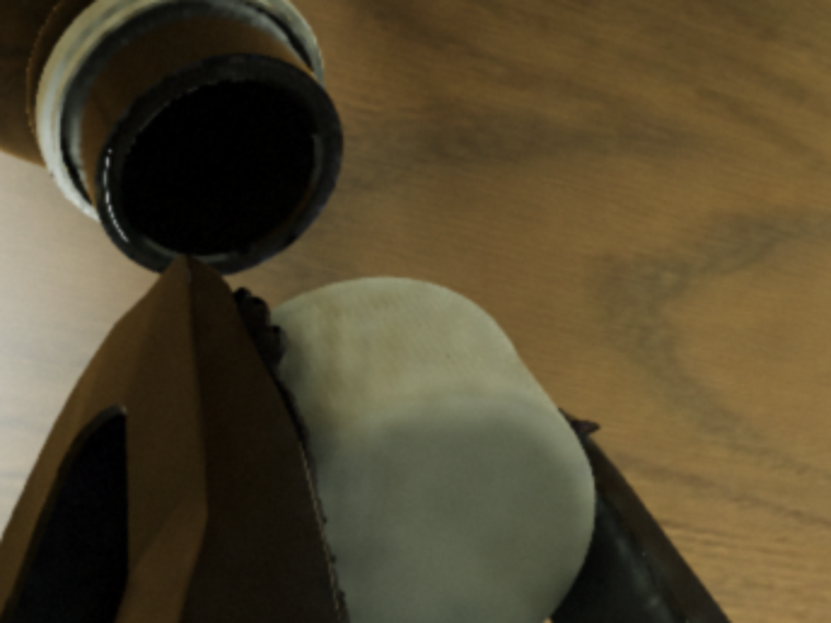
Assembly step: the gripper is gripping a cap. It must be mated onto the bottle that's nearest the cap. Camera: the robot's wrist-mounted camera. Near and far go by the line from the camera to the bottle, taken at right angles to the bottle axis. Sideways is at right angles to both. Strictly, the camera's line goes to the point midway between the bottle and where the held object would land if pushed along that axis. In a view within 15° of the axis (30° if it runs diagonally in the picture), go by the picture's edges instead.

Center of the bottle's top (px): (222, 174)
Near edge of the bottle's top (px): (167, 76)
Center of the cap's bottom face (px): (351, 437)

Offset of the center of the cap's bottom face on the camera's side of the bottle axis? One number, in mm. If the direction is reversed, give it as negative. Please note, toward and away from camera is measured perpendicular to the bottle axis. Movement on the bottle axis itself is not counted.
-7
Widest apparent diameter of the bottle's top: 261 px
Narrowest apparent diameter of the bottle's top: 210 px
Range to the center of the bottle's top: 14.6 cm
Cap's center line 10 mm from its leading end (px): (393, 511)
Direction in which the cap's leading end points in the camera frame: [-0.27, -0.47, 0.84]
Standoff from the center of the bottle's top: 31 mm
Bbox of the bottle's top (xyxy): [94, 56, 344, 282]

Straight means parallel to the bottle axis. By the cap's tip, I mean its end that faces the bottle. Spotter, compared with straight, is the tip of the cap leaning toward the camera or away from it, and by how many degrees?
Away from the camera, 8°

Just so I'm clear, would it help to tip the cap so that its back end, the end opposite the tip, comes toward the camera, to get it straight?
No
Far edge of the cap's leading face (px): (419, 554)
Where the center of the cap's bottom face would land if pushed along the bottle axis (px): (235, 231)
